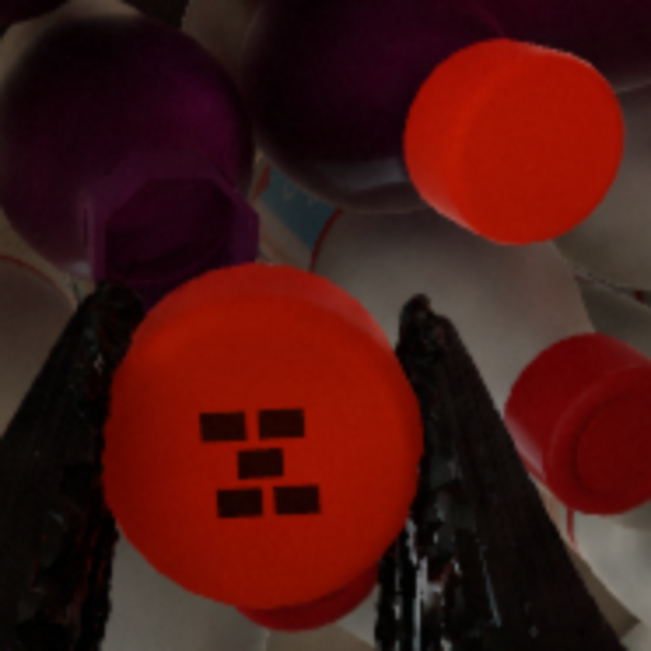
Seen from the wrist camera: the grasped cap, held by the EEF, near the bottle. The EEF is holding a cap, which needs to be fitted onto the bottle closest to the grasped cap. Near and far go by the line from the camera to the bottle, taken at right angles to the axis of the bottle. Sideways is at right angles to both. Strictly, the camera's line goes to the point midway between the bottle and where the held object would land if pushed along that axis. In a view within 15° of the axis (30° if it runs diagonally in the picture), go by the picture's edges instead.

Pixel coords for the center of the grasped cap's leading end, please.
(258, 406)
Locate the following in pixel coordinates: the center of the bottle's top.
(177, 249)
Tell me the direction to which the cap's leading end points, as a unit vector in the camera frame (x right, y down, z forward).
[0.02, -0.15, 0.99]
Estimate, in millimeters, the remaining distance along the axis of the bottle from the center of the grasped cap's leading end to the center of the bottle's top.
38.0 mm
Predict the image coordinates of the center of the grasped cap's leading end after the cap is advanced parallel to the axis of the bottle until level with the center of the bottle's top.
(190, 282)
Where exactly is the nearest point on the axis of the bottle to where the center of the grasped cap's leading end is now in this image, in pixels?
(243, 363)
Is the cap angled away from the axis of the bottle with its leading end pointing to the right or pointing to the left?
right
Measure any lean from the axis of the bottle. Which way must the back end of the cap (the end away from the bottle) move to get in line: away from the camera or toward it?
Away from the camera
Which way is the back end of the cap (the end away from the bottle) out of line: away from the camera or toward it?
Toward it
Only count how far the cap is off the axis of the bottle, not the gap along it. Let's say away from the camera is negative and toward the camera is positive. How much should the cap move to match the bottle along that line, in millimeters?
+5.2 mm
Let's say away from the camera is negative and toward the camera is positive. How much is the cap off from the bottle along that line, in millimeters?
-5.2 mm
